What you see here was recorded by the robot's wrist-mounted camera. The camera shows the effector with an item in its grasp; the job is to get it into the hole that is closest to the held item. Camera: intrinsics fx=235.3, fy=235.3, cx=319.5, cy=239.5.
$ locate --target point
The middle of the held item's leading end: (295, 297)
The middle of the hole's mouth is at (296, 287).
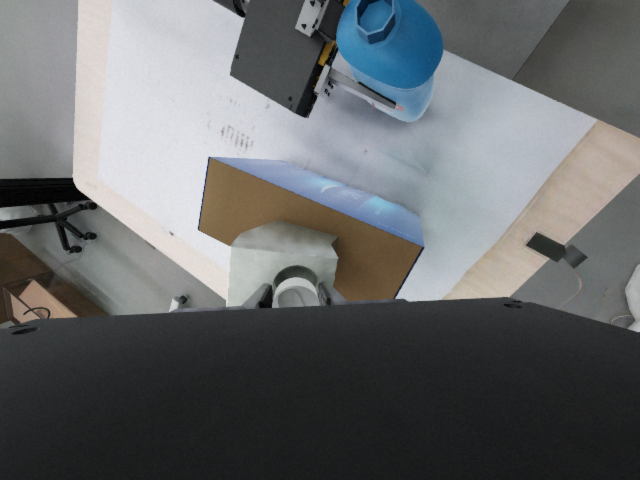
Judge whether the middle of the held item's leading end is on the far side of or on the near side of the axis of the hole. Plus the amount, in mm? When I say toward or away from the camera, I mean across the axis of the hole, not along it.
Far side, 7 mm
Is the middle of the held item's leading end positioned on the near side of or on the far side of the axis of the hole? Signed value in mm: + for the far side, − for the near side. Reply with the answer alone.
7
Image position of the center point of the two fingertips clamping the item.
(295, 300)
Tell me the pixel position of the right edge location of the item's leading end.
(317, 296)
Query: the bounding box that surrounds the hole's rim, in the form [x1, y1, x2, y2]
[272, 265, 319, 308]
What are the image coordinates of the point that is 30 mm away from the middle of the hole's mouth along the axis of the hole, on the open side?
(297, 309)
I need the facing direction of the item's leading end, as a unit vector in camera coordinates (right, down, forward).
[-0.10, -0.23, 0.97]
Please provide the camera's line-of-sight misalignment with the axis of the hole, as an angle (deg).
27°
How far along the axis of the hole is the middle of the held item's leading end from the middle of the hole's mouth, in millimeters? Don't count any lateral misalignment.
2 mm
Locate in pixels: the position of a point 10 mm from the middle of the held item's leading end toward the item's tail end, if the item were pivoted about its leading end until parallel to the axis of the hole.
(296, 304)
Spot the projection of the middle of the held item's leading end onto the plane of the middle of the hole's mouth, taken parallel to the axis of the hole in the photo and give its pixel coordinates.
(295, 296)
